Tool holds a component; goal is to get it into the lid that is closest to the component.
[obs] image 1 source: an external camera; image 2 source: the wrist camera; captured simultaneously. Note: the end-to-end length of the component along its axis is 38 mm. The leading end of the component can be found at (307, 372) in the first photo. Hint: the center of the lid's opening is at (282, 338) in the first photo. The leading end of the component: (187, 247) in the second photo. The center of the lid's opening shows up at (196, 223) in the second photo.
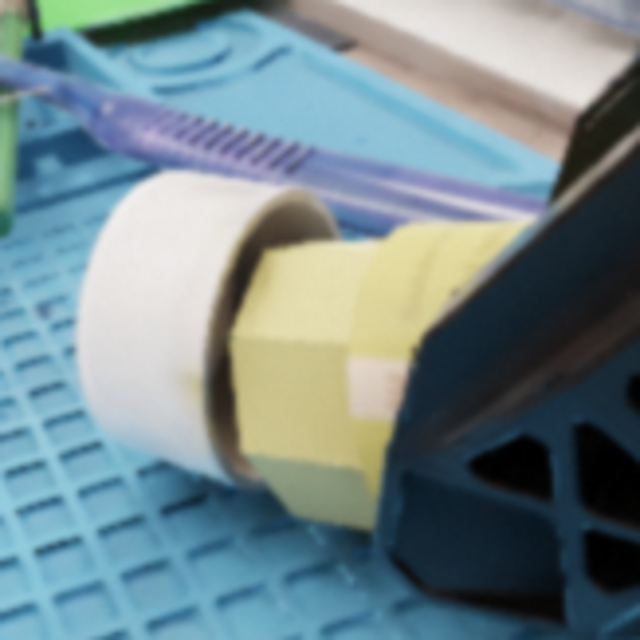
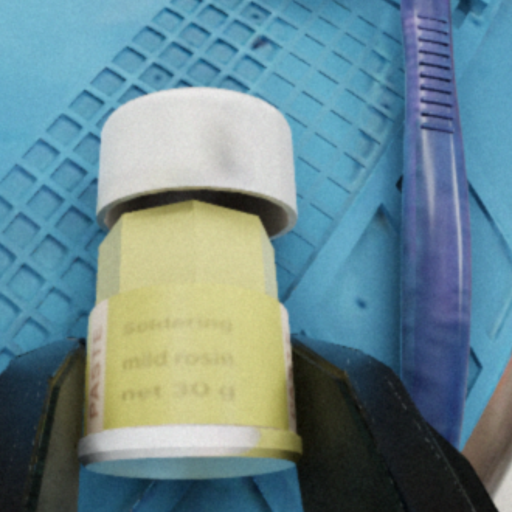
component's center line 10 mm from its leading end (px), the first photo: (391, 379)
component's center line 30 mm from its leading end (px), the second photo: (189, 418)
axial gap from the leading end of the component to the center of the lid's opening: 3 mm
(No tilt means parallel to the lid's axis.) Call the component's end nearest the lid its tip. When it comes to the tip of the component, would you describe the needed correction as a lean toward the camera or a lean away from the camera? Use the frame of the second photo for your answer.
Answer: Toward
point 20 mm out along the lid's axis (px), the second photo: (197, 339)
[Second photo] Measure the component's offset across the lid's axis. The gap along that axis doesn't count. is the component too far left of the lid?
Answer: yes
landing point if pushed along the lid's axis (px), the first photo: (278, 364)
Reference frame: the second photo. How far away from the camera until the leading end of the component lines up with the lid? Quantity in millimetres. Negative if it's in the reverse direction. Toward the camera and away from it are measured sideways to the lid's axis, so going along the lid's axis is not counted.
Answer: -2
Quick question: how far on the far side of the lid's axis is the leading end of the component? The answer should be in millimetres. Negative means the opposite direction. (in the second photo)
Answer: 2
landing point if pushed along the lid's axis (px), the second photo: (187, 228)
